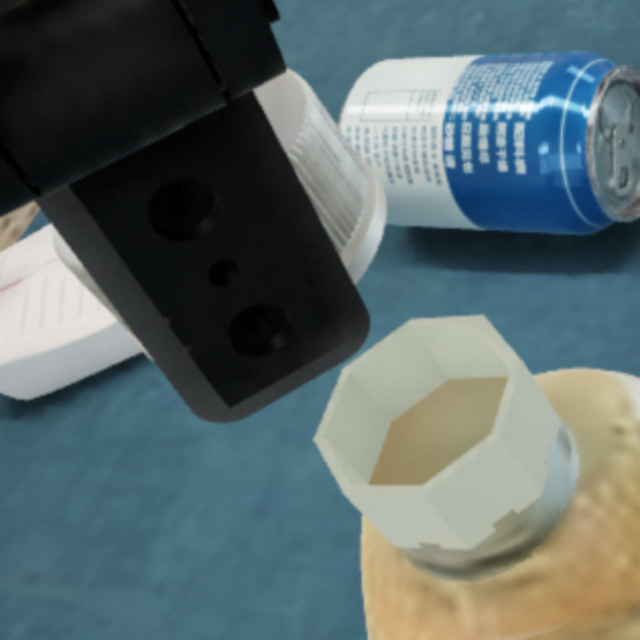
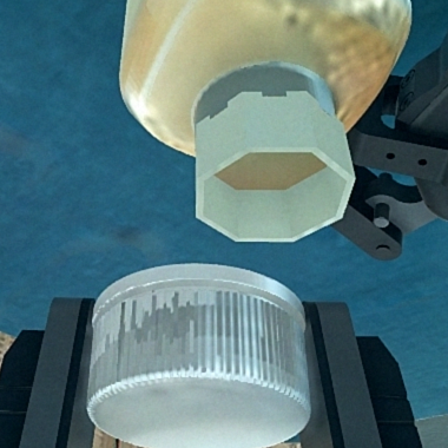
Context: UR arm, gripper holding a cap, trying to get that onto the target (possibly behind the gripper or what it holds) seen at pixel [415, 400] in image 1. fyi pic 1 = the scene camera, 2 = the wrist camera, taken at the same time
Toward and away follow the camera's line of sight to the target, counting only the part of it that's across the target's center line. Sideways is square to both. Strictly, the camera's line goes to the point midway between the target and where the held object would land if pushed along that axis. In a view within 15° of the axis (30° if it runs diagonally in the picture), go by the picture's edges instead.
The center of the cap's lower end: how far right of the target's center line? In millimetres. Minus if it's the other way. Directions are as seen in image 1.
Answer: -3.9
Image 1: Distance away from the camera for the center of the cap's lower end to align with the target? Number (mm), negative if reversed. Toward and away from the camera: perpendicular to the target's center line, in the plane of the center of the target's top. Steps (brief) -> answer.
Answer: Image 1: leading end at (259, 258), target at (415, 400)
Image 2: leading end at (197, 319), target at (271, 199)
Let g be the gap along the axis, d the offset away from image 1's camera, and s the offset to the right in image 1
s ≈ -3.9 mm
In image 1 it looks 26.7 mm out along the axis: 0.73 g + 0.69 d + 0.01 s = 26.7
In image 2 it looks -14.7 mm across the axis (right is positive): -0.99 d + 0.1 s = -14.7
Solving: g = 23.0 mm, d = 14.5 mm
Answer: -14.5
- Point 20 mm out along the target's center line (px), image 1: (341, 307)
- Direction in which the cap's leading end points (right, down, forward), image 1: [0.35, 0.61, 0.71]
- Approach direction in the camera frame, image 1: [0.35, 0.60, 0.72]
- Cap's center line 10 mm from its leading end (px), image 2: (197, 374)
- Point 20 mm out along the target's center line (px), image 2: (280, 290)
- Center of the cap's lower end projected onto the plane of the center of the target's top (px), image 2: (197, 214)
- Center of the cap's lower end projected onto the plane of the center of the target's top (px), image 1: (349, 365)
